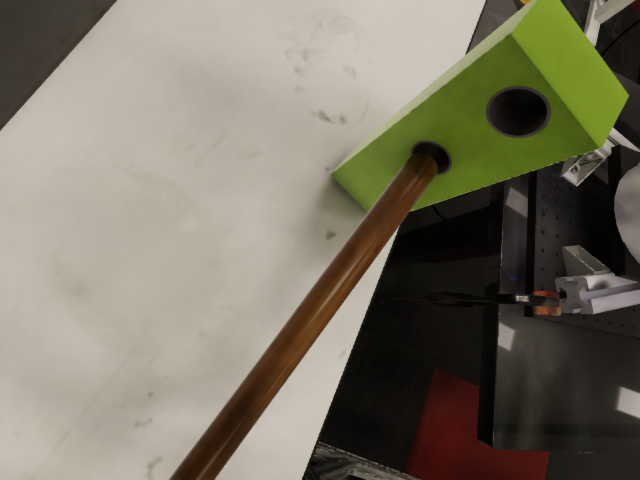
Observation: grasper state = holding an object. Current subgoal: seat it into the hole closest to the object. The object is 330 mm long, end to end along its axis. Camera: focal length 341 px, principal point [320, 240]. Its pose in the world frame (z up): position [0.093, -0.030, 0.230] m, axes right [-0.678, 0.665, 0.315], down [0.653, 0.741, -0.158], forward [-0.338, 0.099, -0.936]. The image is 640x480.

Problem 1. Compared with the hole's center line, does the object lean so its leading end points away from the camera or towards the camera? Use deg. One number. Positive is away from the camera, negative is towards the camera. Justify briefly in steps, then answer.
Leading end at [424, 164]
50 mm back along its center line: [372, 233]
If it were straight, that would be at [369, 234]
The difference has a component of 2.9 px towards the camera
At about 0.93 px/mm, that's 2.9 / 0.93 = 3.1 mm
Its tail end leans asin(3.1 / 50) = 4° that way, so its leading end points away from the camera
=> +4
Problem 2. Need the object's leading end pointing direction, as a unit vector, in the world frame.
[-0.99, -0.10, -0.06]
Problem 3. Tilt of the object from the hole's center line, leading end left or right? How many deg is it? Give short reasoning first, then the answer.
Leading end at [424, 164]
50 mm back along its center line: [372, 233]
If it were straight, that would be at [369, 234]
The difference has a component of 1.3 px right
At about 2.19 px/mm, that's 1.3 / 2.19 = 0.6 mm
Its tail end leans asin(0.6 / 50) = 1° that way, so its leading end points left
=> left, 1°
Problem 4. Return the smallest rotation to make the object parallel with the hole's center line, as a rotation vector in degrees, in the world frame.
[0, 4, 0]
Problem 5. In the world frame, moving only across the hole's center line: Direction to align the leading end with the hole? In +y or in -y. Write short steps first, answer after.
Move right ≈ 0.9 mm, along [-0.10, 0.96, 0.25]
Move away from the camera ≈ -0.1 mm, along [-0.03, 0.25, -0.97]
y: 0.9 × 0.96 + -0.1 × 0.25 = 0.8 mm
=> +y
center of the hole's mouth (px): [430, 158]
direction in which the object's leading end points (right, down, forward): [0.59, -0.71, 0.39]
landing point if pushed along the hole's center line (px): [429, 157]
